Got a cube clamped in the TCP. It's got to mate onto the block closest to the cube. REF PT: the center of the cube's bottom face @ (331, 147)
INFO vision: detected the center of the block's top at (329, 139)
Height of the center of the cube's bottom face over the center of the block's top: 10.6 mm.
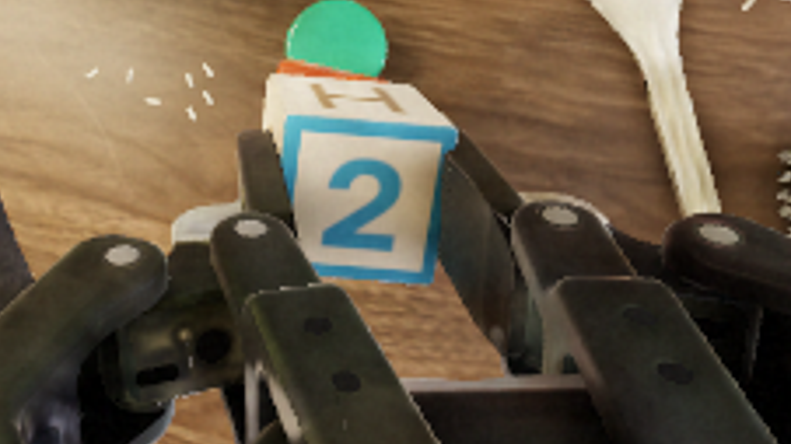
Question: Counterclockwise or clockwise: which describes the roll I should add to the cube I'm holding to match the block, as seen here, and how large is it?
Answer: Clockwise, 7.7°.
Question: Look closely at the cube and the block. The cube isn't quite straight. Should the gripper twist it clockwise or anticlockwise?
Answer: clockwise
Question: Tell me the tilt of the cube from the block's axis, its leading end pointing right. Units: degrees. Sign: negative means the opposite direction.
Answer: -8.2
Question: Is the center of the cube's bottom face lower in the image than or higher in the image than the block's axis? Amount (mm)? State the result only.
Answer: lower, 0.6 mm
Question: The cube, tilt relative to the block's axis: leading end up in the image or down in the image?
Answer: up
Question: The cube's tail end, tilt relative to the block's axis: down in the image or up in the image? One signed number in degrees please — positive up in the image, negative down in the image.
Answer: -12.1
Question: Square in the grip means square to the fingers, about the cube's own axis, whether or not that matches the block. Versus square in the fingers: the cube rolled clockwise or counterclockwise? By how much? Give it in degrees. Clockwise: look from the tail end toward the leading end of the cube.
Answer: clockwise, 6.9°
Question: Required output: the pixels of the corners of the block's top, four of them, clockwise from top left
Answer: (280, 59), (412, 90), (380, 220), (249, 186)
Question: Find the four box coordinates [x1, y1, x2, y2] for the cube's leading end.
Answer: [252, 72, 413, 219]
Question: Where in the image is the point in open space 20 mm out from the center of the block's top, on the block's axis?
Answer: (332, 149)
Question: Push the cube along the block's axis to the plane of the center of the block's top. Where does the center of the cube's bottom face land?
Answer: (330, 141)
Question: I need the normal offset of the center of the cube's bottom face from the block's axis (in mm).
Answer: 0.6 mm
